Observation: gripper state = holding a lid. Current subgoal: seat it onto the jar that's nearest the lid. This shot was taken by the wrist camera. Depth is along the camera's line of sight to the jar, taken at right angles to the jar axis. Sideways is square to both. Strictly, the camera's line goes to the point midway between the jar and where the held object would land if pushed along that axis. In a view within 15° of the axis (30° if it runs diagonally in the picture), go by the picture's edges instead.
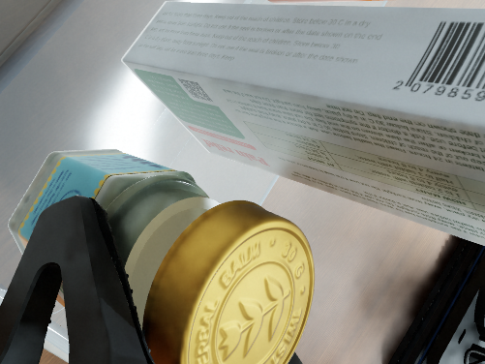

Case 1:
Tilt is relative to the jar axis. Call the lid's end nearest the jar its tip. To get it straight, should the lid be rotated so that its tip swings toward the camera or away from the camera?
Away from the camera
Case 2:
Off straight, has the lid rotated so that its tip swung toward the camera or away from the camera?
Toward the camera
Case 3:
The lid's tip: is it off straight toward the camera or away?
Toward, by 3°.
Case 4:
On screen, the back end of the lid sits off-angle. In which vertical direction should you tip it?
Up
